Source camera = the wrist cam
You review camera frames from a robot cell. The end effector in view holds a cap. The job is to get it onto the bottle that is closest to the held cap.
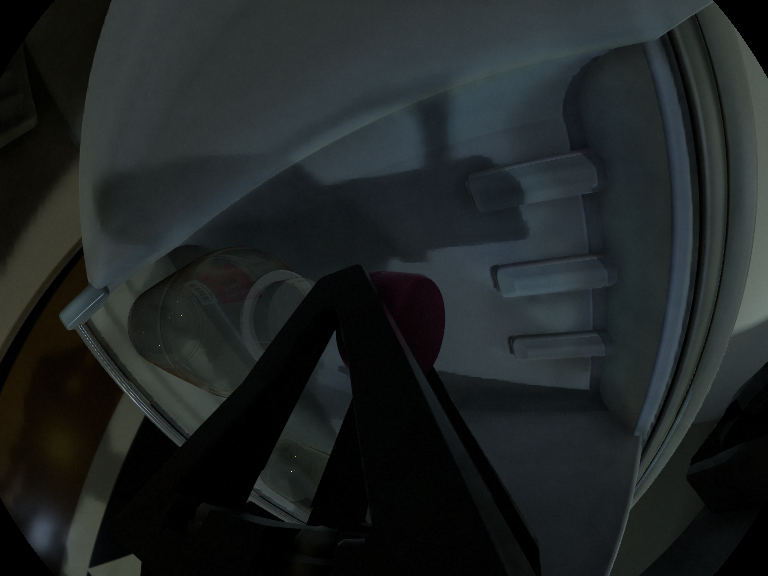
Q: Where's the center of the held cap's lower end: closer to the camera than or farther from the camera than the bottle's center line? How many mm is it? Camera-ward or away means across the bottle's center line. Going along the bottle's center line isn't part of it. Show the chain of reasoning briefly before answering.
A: Leading end at (373, 323), bottle at (304, 319)
Gap along the axis ≈ 15.3 mm
Pushed straight on, it lands at (336, 324)
Its miss has a component of 31.3 px farther from the camera
Scale that way ≈ 2.38 px/mm
Offset = 31.3 / 2.38 = 13.2 mm
Answer: 13.2 mm farther

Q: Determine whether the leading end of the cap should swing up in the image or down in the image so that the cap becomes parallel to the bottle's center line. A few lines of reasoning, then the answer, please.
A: Leading end at (373, 323)
10 mm back along its center line: (401, 329)
If it were straight, that would be at (402, 322)
The difference has a component of 6.8 px down in the image
At about 3.67 px/mm, that's 6.8 / 3.67 = 1.9 mm
Its back end leans asin(1.9 / 10) = 11° that way, so its leading end points up in the image
Answer: down

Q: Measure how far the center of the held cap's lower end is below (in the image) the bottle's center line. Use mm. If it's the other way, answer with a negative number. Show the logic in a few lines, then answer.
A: Leading end at (373, 323), bottle at (304, 319)
Gap along the axis ≈ 15.3 mm
Pushed straight on, it lands at (336, 324)
Its miss has a component of 6.2 px down in the image
Scale that way ≈ 3.25 px/mm
Offset = 6.2 / 3.25 = 1.9 mm
Answer: 1.9

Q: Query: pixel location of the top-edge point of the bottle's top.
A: (303, 276)

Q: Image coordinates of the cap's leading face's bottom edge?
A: (368, 374)

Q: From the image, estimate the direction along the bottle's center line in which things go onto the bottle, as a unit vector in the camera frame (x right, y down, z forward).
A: [-0.81, 0.10, 0.57]

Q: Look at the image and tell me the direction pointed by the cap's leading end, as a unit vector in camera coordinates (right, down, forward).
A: [-0.79, -0.08, 0.61]

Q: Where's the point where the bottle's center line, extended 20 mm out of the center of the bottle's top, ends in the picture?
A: (355, 317)

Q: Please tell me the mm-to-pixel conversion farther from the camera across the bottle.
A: 2.6

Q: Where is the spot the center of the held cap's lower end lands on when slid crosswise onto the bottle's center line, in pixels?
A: (342, 318)

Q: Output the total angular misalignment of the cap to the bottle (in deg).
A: 11
